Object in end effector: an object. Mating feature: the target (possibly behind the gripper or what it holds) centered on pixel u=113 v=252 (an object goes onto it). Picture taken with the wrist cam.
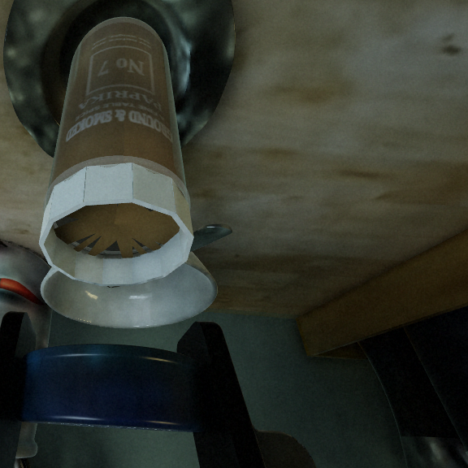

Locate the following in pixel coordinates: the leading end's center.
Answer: (107, 366)
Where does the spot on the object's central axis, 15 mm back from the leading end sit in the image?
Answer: (107, 422)
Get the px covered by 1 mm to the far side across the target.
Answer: 1.8
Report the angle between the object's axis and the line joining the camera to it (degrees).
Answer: 79 degrees
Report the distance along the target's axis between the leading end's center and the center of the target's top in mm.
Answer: 30.5 mm
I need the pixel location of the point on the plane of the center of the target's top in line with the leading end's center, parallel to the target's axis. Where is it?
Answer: (109, 278)
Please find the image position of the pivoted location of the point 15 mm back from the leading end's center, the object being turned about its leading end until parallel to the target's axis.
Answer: (106, 422)
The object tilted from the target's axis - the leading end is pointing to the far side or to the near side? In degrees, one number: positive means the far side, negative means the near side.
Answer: -1
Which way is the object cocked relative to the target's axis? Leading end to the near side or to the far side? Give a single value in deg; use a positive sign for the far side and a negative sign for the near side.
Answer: -1
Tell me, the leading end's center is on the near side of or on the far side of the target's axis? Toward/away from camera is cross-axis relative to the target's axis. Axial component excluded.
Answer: Far side
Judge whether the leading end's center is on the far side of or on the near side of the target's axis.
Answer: Far side
